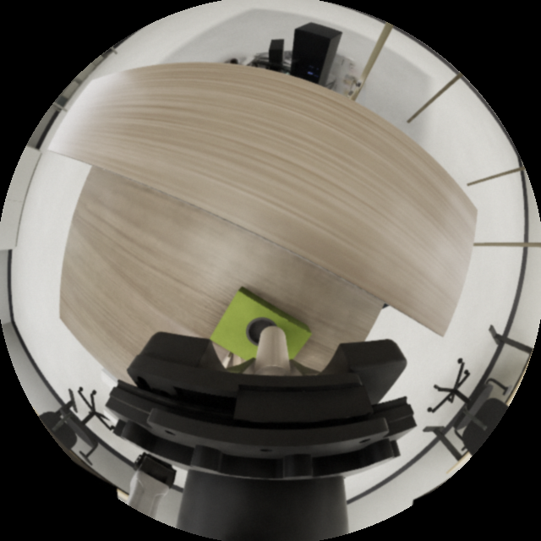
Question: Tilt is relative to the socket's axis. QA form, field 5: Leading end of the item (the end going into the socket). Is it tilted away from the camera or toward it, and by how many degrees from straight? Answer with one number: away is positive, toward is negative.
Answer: 2.8°
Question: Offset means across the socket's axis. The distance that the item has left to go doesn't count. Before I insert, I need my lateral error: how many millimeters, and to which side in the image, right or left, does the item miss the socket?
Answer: 13 mm, right
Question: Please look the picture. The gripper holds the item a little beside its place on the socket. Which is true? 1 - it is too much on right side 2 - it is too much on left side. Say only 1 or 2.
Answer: 1
